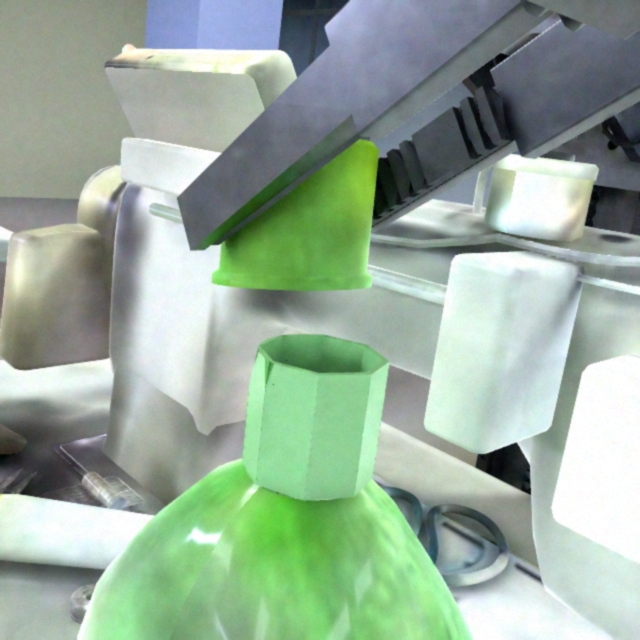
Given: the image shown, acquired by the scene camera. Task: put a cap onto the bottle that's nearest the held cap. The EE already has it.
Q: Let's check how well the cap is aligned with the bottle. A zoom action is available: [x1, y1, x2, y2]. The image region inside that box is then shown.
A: [140, 170, 440, 470]
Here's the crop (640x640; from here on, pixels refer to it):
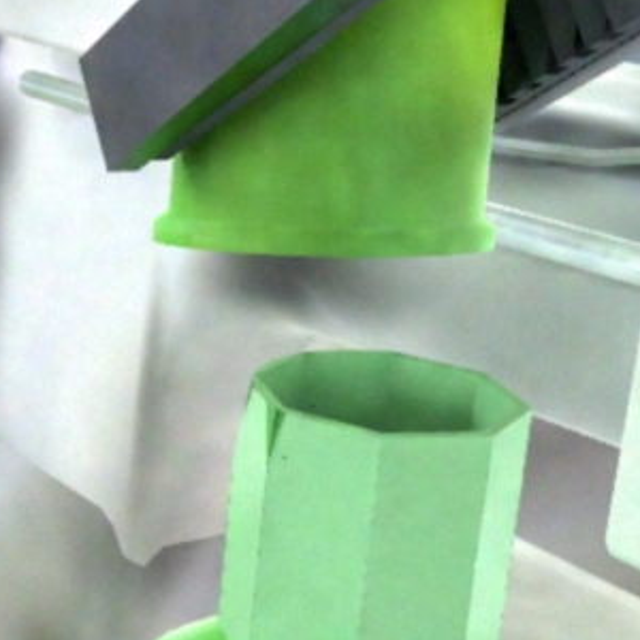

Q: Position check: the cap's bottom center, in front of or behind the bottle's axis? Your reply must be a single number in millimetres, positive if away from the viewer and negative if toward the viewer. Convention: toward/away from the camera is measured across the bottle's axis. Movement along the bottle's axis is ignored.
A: 8.6

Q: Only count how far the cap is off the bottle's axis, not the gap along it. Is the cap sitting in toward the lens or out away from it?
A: out

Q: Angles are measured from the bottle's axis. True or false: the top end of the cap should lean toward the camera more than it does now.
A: True

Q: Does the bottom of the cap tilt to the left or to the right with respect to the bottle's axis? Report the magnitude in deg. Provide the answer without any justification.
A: Right, 5.8°

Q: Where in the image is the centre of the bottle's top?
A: [387, 389]

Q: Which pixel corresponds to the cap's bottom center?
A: [323, 250]

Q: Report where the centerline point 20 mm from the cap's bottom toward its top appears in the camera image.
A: [326, 64]

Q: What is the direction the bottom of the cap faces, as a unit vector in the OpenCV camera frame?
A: [-0.02, 0.99, 0.15]

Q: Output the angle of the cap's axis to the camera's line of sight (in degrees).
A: 83.7°

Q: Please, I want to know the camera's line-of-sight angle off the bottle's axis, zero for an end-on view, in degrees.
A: 72.8°

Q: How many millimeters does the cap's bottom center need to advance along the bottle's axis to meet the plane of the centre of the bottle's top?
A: 12.2 mm

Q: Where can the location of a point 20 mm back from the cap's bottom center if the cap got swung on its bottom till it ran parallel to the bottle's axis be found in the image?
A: [345, 66]

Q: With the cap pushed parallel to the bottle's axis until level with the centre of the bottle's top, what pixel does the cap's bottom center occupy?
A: [311, 356]

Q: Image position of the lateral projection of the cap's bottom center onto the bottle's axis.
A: [401, 277]

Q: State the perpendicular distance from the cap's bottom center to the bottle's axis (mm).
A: 12.1 mm
